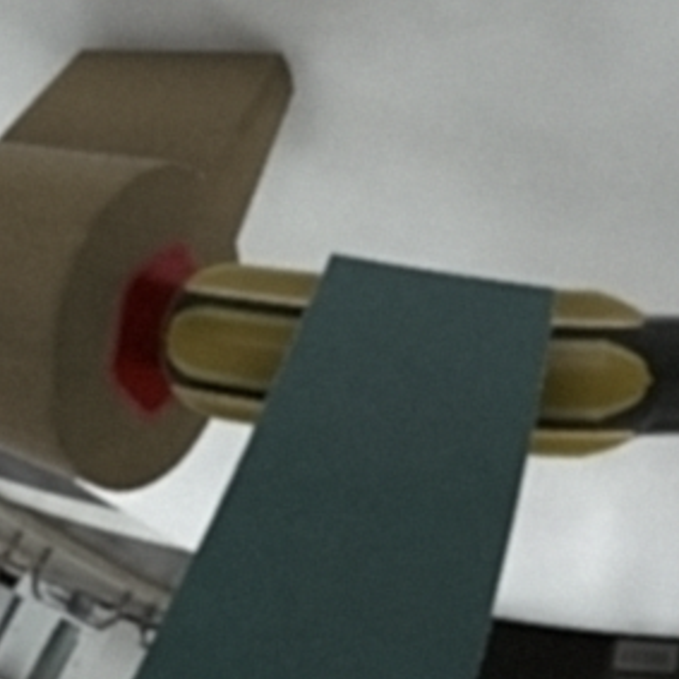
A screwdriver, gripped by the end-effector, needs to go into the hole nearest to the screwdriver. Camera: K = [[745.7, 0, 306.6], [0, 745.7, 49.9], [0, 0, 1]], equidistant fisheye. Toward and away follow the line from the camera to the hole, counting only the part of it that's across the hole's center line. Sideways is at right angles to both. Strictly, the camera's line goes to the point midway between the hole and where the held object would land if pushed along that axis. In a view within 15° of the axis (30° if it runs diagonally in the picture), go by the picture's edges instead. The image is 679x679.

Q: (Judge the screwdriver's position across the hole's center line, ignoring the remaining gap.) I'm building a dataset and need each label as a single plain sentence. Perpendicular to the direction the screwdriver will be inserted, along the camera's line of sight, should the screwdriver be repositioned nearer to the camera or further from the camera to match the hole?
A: It should be repositioned further from the camera.
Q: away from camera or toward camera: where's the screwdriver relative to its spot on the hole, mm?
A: toward camera, 7.6 mm
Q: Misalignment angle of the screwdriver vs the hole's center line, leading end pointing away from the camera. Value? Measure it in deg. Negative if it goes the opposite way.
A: -8
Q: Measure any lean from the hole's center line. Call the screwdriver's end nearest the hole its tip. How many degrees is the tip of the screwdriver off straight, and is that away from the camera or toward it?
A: 8°, toward the camera
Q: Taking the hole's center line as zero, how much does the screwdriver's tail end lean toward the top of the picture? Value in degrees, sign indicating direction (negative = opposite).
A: 3
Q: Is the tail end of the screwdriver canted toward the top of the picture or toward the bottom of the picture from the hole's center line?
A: Up
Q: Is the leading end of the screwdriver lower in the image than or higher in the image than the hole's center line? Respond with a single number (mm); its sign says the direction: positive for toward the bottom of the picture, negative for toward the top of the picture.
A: -0.2
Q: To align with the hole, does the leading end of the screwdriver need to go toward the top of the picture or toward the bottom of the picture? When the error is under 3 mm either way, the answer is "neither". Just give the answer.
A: neither
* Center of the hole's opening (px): (163, 332)
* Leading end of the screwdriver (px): (170, 332)
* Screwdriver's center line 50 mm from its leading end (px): (562, 373)
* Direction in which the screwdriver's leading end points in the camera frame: [-0.97, -0.03, 0.25]
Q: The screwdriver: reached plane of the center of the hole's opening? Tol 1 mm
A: No
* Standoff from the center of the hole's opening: 5.6 mm
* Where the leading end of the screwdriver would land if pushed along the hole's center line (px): (136, 324)
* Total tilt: 8°
